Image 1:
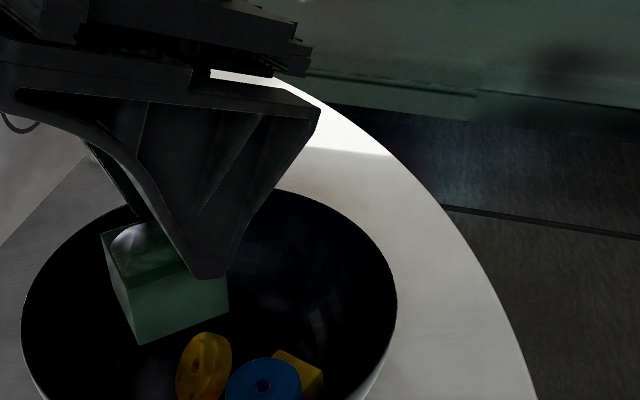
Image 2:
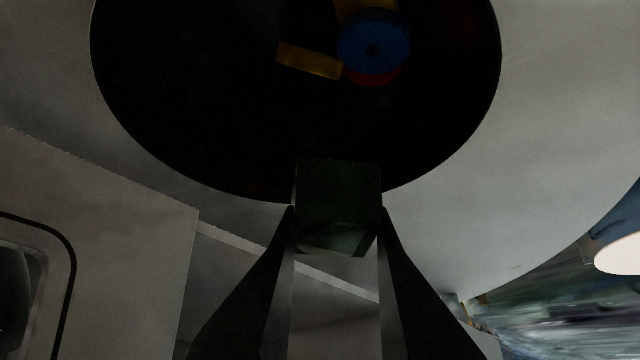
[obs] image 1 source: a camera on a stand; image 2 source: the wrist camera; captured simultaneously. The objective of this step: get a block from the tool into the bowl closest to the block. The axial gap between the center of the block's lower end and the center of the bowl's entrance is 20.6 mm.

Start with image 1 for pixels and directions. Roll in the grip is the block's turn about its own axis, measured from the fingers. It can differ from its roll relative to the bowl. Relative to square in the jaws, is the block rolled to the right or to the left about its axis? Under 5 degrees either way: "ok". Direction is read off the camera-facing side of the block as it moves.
left
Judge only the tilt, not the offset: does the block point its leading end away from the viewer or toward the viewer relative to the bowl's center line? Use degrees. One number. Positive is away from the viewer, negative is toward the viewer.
0
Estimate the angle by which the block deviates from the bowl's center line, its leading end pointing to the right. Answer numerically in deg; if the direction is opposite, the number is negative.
1
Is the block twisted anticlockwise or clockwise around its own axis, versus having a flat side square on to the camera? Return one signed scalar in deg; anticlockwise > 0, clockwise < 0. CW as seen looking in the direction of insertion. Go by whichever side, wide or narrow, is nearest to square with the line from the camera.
13
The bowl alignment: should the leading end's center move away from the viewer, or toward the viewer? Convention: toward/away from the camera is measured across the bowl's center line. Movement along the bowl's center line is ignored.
away
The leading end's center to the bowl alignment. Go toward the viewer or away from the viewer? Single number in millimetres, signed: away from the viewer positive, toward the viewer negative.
25.9
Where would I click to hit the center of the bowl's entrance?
x=215, y=287
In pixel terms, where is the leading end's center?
x=170, y=299
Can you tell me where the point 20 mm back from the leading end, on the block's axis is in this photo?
x=164, y=264
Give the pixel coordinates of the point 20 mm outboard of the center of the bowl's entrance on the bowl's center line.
x=212, y=254
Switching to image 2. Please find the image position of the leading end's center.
x=332, y=182
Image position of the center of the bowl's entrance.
x=299, y=108
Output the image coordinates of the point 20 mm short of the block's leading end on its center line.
x=332, y=219
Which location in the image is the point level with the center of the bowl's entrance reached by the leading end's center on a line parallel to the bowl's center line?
x=331, y=148
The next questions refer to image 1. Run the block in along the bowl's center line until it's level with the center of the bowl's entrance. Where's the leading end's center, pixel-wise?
x=175, y=334
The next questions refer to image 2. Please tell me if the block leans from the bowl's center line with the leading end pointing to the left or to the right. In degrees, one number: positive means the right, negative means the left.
0
